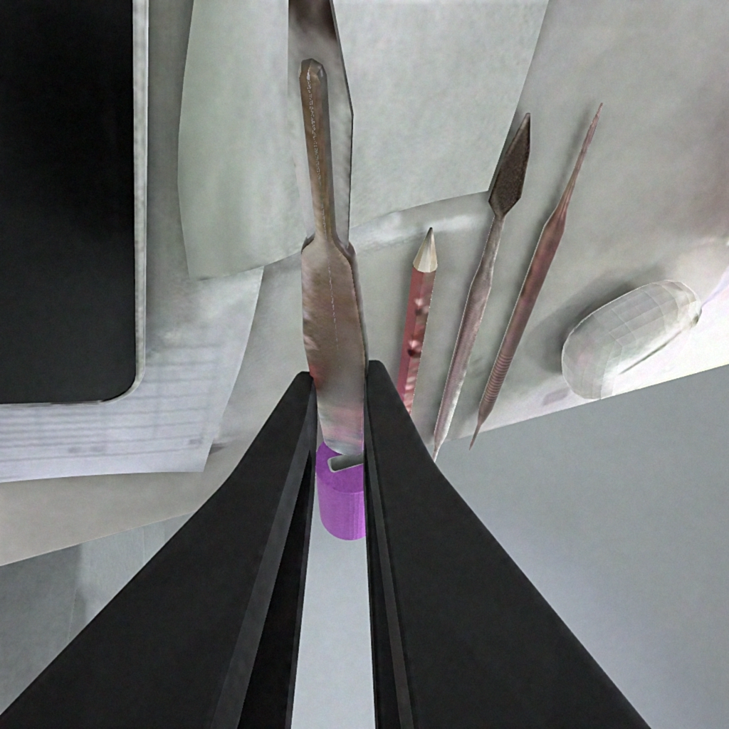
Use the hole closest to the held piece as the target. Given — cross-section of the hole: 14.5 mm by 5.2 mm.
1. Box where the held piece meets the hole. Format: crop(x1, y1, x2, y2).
crop(260, 300, 480, 520)
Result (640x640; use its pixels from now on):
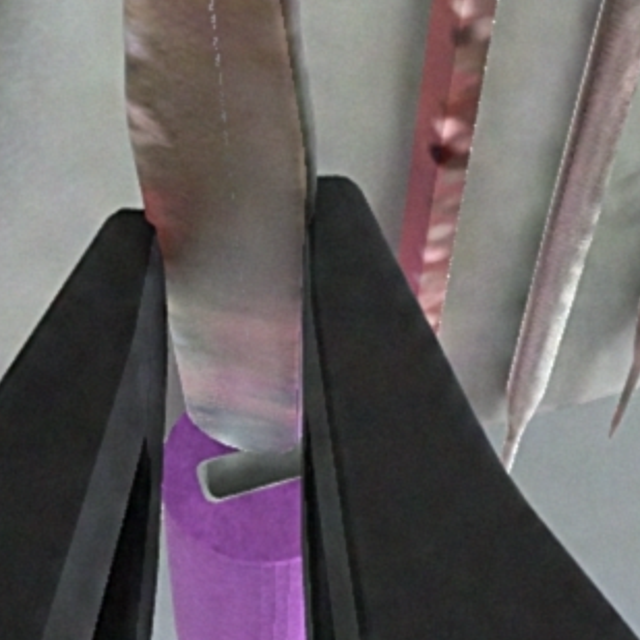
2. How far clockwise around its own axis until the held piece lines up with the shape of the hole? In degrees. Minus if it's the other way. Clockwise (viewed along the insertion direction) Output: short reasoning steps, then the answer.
Across its leading end, its midline runs from (218, 432) to (273, 447)
Matched to the hole, that would run from (218, 448) to (273, 431)
So it's rolled about 34° clockwise
Answer: -34
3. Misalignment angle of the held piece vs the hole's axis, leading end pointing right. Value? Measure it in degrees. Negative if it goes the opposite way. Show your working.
Leading end at (245, 440)
50 mm back along its center line: (235, 300)
If it were straight, that would be at (243, 127)
The difference has a component of 6.2 px left
At about 12.69 px/mm, that's 6.2 / 12.69 = 0.5 mm
Its rear end leans asin(0.5 / 50) = 1° that way, so its leading end points right
Answer: 1
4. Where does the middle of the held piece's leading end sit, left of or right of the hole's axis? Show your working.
Leading end at (245, 440), hole at (264, 465)
Gap along the axis ≈ 12.9 mm
Pushed straight in, it lands at (246, 496)
Its miss has a component of 17.9 px left
Scale that way ≈ 8.48 px/mm
Offset = 17.9 / 8.48 = 2.1 mm
Answer: left
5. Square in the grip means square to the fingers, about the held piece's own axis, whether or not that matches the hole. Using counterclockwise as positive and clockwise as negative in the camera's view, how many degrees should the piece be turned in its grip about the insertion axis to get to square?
+15°
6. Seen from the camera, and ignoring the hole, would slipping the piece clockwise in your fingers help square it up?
No
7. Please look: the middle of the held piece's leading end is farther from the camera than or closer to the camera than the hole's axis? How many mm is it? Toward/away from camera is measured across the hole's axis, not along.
4.1 mm closer
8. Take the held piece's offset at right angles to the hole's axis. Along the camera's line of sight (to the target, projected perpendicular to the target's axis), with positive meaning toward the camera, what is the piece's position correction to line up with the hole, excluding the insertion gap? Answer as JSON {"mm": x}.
{"mm": -4.1}
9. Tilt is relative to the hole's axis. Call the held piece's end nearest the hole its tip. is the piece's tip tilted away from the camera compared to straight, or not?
yes
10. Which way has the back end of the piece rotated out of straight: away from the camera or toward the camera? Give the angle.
Toward the camera, 18°
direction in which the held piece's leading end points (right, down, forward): [-0.02, 0.38, 0.92]
